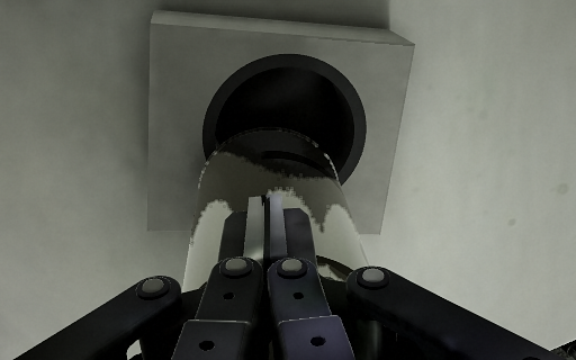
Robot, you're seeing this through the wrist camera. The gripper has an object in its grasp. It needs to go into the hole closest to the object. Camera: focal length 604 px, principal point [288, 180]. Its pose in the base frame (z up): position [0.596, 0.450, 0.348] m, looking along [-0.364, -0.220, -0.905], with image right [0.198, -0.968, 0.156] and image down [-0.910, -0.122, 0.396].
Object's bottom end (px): [269, 194]
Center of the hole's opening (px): [285, 136]
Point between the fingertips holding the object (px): [270, 222]
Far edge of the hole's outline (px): [307, 195]
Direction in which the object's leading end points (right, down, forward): [-0.07, -0.39, 0.92]
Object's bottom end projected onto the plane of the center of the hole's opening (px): [264, 179]
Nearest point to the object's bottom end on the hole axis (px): [291, 149]
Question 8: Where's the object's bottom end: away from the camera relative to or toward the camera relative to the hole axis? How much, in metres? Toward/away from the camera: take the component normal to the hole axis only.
0.019 m away
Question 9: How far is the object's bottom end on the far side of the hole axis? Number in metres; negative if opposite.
0.019
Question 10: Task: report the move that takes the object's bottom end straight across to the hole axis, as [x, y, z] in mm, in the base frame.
[26.3, -6.7, 0.0]
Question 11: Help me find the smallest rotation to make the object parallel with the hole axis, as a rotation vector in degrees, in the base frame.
[5, 1, 0]
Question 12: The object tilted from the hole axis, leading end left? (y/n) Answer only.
No
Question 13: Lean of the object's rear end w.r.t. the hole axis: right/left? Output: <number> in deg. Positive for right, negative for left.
-5
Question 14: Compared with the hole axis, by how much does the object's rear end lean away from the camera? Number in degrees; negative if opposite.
-2
